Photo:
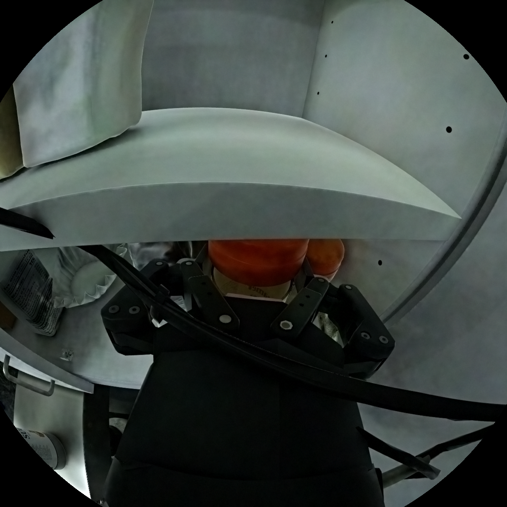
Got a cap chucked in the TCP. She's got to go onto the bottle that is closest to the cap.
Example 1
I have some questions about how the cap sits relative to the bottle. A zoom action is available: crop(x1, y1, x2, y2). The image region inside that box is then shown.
crop(150, 200, 320, 370)
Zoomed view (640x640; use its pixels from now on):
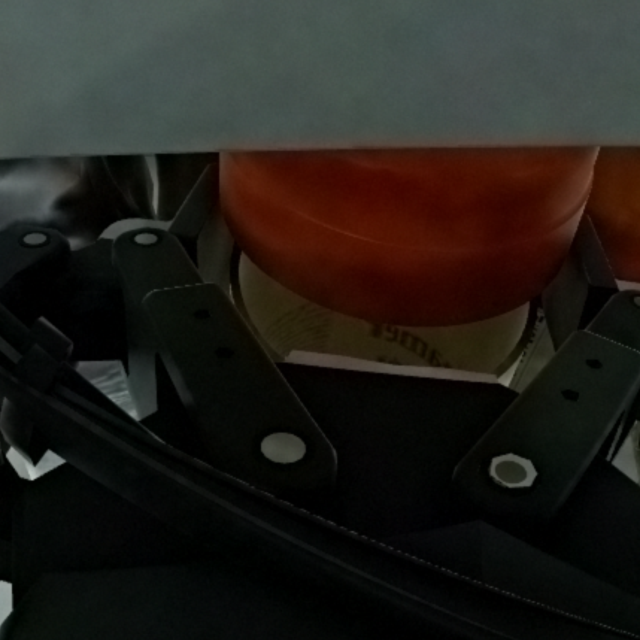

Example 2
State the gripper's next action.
Swing the cap's rear end 7° closer to the camera, pivoting on its lower end. Move the cap 6.9 mm closer to the camera. Then guide it straight on.
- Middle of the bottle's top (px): (385, 271)
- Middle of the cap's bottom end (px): (397, 196)
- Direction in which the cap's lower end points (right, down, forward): [-0.14, 0.79, 0.60]
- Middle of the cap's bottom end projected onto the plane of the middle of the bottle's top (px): (387, 248)
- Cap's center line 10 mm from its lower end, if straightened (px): (404, 160)
